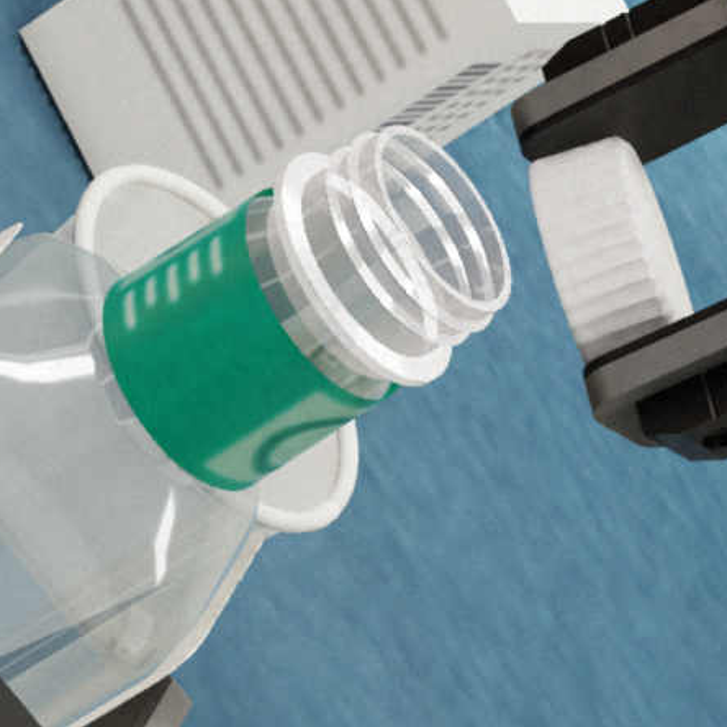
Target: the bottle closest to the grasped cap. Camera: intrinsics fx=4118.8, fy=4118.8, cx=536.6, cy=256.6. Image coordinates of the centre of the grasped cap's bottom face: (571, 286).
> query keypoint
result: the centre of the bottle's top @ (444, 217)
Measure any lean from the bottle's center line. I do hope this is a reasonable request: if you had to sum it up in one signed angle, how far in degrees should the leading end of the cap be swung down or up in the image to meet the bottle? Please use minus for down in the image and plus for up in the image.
-13.8°
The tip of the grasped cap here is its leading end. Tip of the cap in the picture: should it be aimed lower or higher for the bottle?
lower
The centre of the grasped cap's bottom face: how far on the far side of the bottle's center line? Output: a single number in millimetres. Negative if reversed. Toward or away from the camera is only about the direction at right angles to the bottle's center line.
+3.6
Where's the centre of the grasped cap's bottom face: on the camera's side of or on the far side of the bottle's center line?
far side
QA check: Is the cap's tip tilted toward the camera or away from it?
The tip is tilted 16.0° toward the camera.
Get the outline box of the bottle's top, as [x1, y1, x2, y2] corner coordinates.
[374, 125, 510, 310]
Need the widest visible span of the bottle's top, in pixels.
214 px
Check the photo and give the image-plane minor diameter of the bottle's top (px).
86 px
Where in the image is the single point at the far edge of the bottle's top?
(481, 196)
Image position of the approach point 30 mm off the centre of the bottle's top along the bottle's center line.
(610, 110)
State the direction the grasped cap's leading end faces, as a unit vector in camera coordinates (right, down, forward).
[-0.94, 0.31, 0.12]
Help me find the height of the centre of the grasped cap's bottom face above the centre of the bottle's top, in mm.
9.4 mm
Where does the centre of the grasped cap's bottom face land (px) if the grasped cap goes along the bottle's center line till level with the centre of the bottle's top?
(519, 318)
